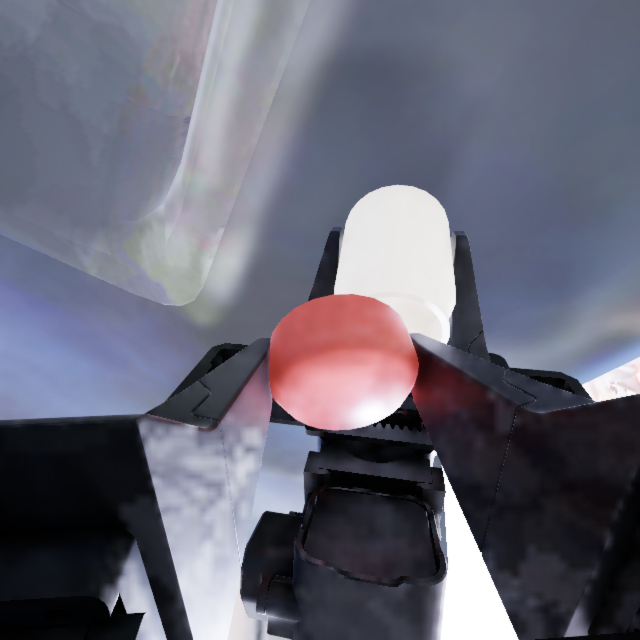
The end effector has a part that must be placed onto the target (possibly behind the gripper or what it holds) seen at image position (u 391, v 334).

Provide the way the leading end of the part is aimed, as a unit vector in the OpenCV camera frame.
[-0.07, -0.66, 0.75]

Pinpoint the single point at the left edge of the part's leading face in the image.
(269, 353)

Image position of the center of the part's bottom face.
(339, 349)

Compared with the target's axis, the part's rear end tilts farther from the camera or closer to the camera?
closer

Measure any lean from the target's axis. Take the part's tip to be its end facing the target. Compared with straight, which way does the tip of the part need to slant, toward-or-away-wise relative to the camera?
Toward the camera

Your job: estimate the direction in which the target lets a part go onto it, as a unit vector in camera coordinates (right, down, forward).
[0.16, -0.70, 0.69]

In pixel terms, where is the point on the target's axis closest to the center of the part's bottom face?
(390, 351)

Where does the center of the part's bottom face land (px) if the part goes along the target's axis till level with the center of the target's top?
(341, 332)

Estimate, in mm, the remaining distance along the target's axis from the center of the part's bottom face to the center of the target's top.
6.9 mm

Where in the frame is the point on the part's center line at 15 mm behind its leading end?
(345, 389)

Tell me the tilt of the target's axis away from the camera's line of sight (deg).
47°

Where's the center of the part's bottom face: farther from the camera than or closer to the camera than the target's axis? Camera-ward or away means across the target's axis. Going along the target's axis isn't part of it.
farther

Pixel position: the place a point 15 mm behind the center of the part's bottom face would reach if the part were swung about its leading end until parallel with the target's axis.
(332, 390)

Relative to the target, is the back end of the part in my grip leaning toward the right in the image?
Yes

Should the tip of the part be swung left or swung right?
It should be swung right.

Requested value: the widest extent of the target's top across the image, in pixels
113 px

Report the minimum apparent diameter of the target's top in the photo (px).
76 px

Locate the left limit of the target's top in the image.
(335, 328)

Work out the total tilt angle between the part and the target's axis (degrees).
14°
